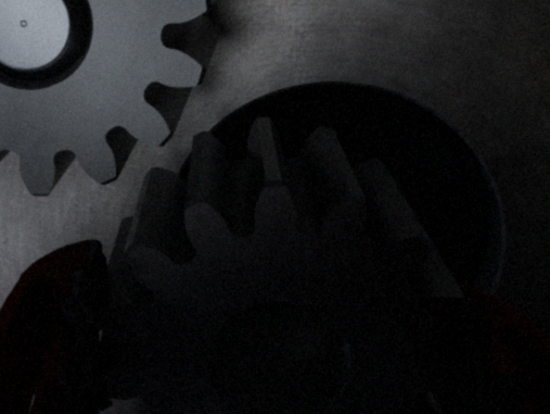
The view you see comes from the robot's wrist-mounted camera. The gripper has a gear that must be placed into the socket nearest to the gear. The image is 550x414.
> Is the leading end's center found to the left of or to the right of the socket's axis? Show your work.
Leading end at (267, 262), socket at (330, 245)
Gap along the axis ≈ 11.0 mm
Pushed straight in, it lands at (268, 229)
Its miss has a component of 60.8 px to the left
Scale that way ≈ 6.61 px/mm
Offset = 60.8 / 6.61 = 9.2 mm
Final answer: left
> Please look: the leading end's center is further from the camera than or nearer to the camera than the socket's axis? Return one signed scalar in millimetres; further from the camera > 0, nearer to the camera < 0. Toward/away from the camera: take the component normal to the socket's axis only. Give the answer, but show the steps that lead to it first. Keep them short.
Leading end at (267, 262), socket at (330, 245)
Gap along the axis ≈ 11.0 mm
Pushed straight in, it lands at (268, 229)
Its miss has a component of 17.6 px nearer to the camera
Scale that way ≈ 6.05 px/mm
Offset = 17.6 / 6.05 = 2.9 mm
Final answer: -2.9
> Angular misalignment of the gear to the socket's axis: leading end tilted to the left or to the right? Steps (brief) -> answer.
Leading end at (267, 262)
20 mm back along its center line: (276, 338)
If it were straight, that would be at (265, 340)
The difference has a component of 11.3 px to the right
At about 8.63 px/mm, that's 11.3 / 8.63 = 1.3 mm
Its tail end leans asin(1.3 / 20) = 4° that way, so its leading end points to the left
Final answer: left
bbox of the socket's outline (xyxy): [167, 86, 501, 388]
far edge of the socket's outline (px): (336, 390)
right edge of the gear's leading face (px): (421, 253)
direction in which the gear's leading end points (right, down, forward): [0.05, -0.25, 0.97]
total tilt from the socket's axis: 4°
